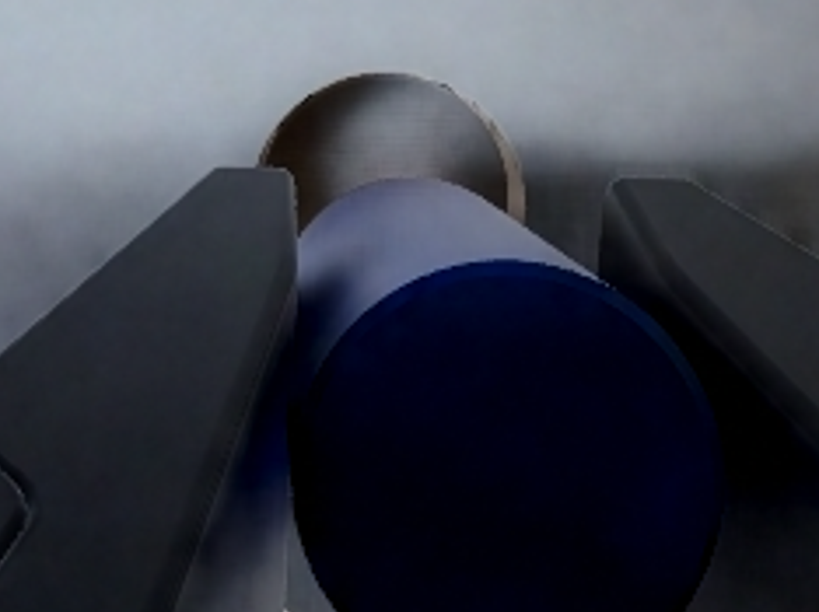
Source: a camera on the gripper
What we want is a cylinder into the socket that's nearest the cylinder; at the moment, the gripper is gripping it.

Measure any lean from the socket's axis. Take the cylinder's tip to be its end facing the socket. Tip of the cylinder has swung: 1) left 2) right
1
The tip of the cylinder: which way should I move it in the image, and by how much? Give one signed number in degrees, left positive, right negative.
-2.5°
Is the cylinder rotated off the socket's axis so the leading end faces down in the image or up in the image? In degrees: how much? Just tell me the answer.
0.3° down
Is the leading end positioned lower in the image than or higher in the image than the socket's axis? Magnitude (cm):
0.6 cm lower
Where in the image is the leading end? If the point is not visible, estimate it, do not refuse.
(410, 310)
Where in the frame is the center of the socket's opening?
(386, 209)
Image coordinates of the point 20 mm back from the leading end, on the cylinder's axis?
(438, 358)
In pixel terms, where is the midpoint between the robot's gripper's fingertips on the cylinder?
(413, 272)
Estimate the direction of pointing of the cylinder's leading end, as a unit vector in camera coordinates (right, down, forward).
[0.02, 0.08, 1.00]
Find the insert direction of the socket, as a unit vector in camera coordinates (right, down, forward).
[0.06, 0.08, 0.99]
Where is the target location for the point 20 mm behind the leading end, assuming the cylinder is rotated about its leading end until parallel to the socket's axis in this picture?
(421, 360)
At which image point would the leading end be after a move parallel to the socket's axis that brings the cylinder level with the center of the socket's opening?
(410, 306)
